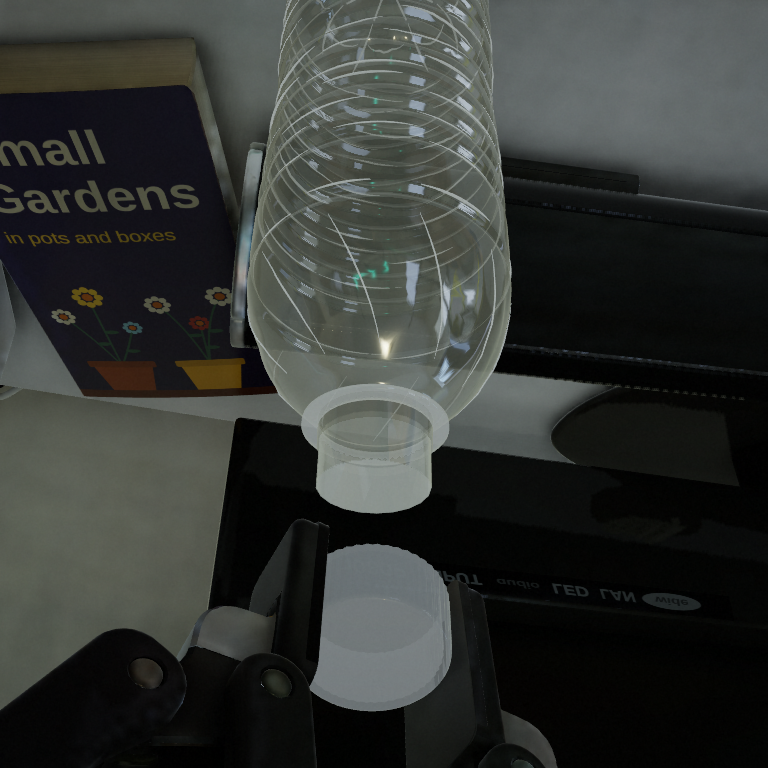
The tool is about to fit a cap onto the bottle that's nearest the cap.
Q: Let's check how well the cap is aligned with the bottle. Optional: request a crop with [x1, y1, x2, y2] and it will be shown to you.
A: [240, 380, 560, 700]
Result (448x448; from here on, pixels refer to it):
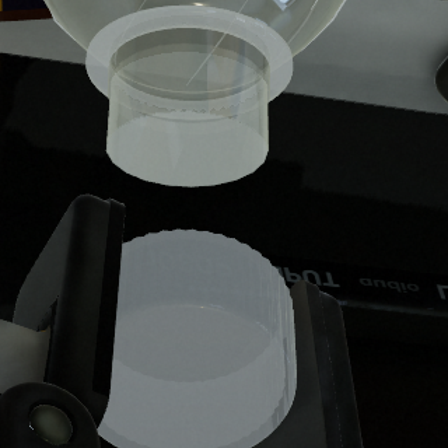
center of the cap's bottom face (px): (185, 313)
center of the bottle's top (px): (186, 151)
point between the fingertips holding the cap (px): (176, 289)
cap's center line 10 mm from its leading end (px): (183, 368)
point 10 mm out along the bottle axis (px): (185, 213)
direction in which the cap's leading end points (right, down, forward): [0.01, -0.48, 0.88]
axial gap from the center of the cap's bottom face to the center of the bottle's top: 25.5 mm
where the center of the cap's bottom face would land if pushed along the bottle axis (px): (189, 145)
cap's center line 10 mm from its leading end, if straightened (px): (182, 387)
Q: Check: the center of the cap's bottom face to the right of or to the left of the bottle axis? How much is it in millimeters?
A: 0.4 mm right
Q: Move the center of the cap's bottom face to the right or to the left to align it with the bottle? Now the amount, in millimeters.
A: 0.4 mm left
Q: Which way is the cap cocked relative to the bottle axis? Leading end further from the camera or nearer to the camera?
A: further
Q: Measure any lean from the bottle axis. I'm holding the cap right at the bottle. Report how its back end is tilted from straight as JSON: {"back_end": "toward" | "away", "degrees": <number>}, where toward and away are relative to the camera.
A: {"back_end": "toward", "degrees": 27}
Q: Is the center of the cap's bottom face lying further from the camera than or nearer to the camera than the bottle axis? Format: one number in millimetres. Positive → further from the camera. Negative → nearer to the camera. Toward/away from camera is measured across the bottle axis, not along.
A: -2.0
